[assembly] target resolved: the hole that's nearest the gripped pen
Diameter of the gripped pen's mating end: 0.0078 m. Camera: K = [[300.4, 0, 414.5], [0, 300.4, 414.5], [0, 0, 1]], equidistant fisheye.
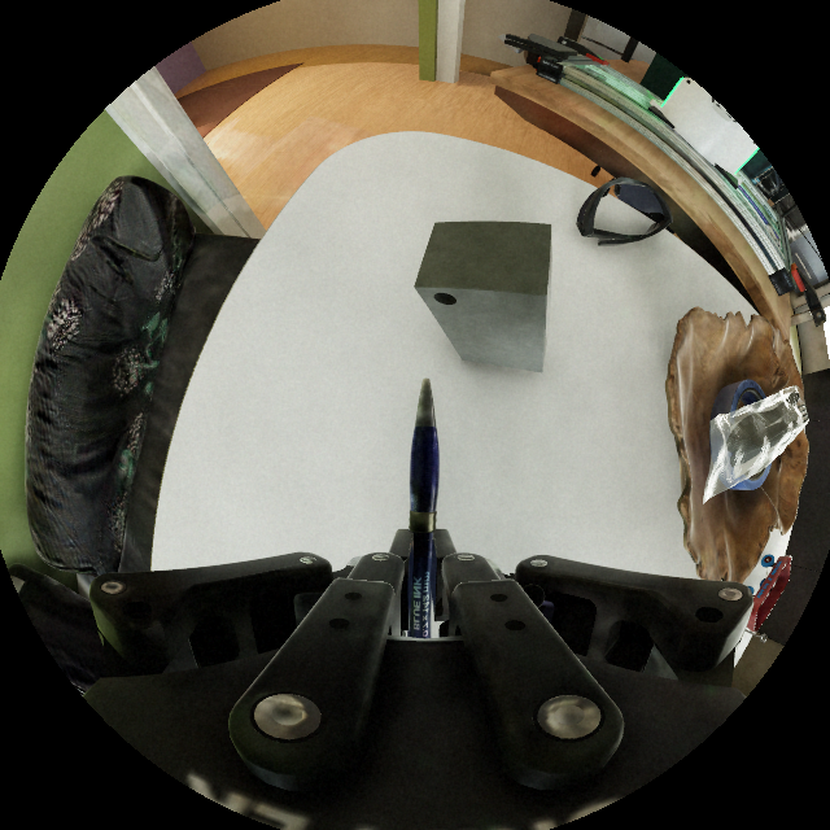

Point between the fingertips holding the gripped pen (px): (421, 552)
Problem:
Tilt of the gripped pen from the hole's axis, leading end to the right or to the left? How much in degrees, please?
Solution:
13° left
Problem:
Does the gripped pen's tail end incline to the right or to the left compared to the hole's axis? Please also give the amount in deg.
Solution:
13° right
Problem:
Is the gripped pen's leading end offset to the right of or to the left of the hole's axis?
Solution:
Right
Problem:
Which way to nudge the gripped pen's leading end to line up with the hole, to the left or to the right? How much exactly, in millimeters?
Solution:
0.8 mm left
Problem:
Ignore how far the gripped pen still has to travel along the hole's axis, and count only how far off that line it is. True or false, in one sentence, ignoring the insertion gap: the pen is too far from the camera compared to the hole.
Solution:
True, it is too far from the camera.
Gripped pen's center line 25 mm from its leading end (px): (425, 442)
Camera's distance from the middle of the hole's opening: 12.5 cm
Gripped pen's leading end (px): (426, 378)
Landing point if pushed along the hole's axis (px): (445, 305)
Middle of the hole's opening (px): (445, 298)
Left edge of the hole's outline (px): (433, 296)
